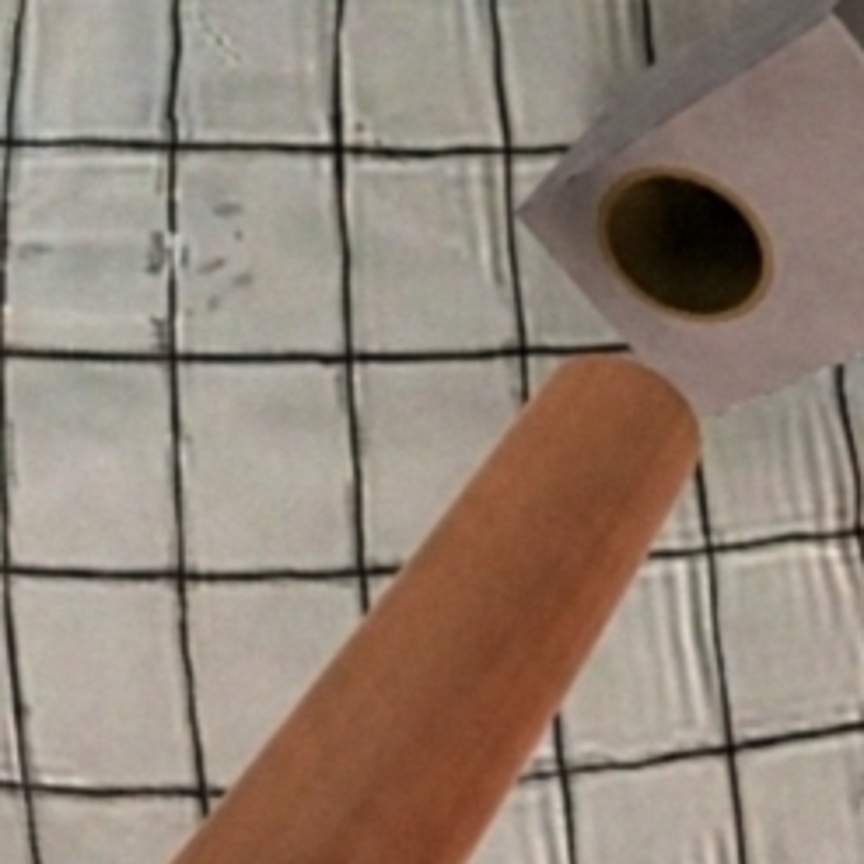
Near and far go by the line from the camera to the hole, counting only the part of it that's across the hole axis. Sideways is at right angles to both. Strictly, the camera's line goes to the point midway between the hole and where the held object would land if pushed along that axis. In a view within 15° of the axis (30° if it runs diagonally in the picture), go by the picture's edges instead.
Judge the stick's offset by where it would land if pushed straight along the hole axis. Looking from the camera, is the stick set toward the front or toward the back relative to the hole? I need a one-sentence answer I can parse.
It is set toward the back.
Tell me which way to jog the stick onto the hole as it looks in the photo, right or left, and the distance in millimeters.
Left, 6.5 millimeters
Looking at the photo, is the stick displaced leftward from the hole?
No
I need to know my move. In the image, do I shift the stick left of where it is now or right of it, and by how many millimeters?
Left of it, 6.5 mm
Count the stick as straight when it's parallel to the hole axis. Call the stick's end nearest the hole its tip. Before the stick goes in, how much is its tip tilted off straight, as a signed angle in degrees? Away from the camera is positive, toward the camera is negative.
+3°
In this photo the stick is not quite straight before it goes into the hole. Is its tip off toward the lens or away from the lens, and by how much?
Away from the lens, 3°
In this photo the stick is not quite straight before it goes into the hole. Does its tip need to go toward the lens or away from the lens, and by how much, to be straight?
Toward the lens, 3°
